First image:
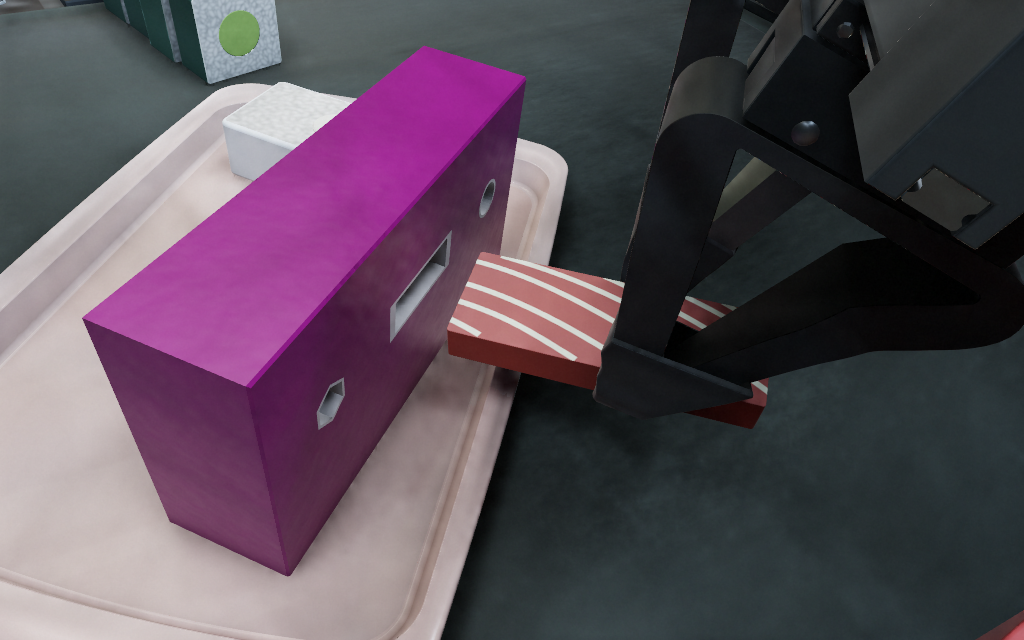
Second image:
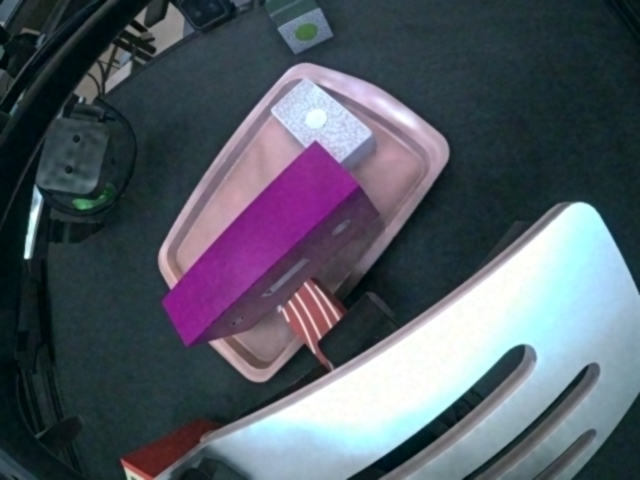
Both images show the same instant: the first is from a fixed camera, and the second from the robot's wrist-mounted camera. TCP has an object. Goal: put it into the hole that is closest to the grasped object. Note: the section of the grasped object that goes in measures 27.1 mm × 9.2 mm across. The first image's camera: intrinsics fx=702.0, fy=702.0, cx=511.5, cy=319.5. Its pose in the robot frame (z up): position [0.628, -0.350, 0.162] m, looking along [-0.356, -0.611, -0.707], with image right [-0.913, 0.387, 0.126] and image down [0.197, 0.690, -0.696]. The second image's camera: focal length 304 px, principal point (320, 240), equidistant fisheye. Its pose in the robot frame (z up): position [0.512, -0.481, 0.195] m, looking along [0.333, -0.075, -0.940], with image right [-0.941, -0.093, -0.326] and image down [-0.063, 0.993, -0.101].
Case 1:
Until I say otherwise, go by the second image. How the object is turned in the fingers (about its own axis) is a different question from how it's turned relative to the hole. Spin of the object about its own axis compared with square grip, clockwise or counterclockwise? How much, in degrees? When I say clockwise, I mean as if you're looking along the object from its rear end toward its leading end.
counterclockwise, 6 deg
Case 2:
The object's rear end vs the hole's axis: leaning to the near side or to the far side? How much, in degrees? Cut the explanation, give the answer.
near side, 6 deg
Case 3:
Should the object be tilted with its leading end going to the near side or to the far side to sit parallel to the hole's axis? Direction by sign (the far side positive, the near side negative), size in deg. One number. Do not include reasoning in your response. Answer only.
-6
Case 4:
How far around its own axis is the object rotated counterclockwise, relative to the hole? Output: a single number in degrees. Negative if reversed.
6
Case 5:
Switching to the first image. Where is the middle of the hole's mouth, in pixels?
(422, 283)
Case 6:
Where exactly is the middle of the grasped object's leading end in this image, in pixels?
(463, 301)
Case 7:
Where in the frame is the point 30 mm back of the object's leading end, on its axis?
(583, 328)
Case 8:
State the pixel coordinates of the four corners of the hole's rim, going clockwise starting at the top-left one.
(447, 237), (445, 266), (395, 333), (395, 303)
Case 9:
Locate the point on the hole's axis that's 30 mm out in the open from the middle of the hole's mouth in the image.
(534, 325)
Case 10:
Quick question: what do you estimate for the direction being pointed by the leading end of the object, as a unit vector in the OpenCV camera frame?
[-0.96, -0.23, 0.16]
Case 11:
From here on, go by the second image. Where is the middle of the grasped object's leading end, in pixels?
(297, 294)
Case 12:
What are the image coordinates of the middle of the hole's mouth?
(285, 278)
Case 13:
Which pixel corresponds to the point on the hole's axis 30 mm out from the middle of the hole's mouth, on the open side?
(318, 321)
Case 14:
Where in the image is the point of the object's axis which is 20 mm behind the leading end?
(321, 321)
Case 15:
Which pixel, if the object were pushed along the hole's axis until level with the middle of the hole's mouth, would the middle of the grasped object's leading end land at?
(285, 278)
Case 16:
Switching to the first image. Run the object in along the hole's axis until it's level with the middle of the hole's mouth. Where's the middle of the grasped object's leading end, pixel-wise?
(421, 285)
